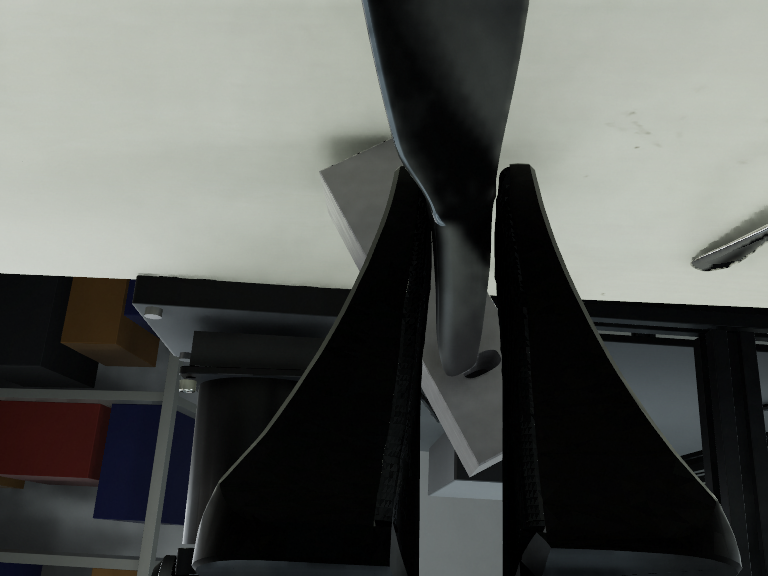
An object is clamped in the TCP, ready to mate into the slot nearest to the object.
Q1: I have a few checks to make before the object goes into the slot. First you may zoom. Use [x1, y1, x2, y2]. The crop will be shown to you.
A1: [380, 300, 510, 430]
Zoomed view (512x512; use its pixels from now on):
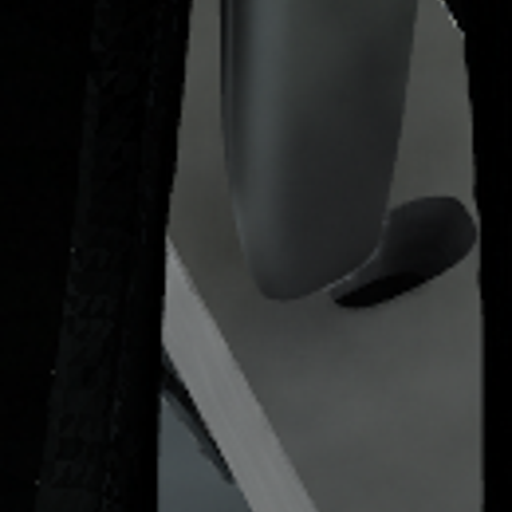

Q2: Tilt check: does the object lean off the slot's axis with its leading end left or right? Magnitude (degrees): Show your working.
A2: Leading end at [314, 259]
50 mm back along its center line: [315, 54]
If it were straight, that would be at [374, 54]
The difference has a component of 58.6 px left
At about 17.58 px/mm, that's 58.6 / 17.58 = 3.3 mm
Its tail end leans asin(3.3 / 50) = 4° that way, so its leading end points right
Final answer: right, 4°

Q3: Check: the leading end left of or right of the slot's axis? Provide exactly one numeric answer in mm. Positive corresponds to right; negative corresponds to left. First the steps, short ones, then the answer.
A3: Leading end at [314, 259], slot at [397, 251]
Gap along the axis ≈ 4.9 mm
Pushed straight in, it lands at [309, 275]
Its miss has a component of 89.0 px left
Scale that way ≈ 13.49 px/mm
Offset = 89.0 / 13.49 = 6.6 mm
Final answer: -6.6

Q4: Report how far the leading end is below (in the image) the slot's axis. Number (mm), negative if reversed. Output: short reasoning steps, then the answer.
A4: Leading end at [314, 259], slot at [397, 251]
Gap along the axis ≈ 4.9 mm
Pushed straight in, it lands at [309, 275]
Its miss has a component of 23.4 px down in the image
Scale that way ≈ 13.17 px/mm
Offset = 23.4 / 13.17 = 1.8 mm
Final answer: 1.8

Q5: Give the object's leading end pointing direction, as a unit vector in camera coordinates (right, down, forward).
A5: [0.09, 0.33, 0.94]
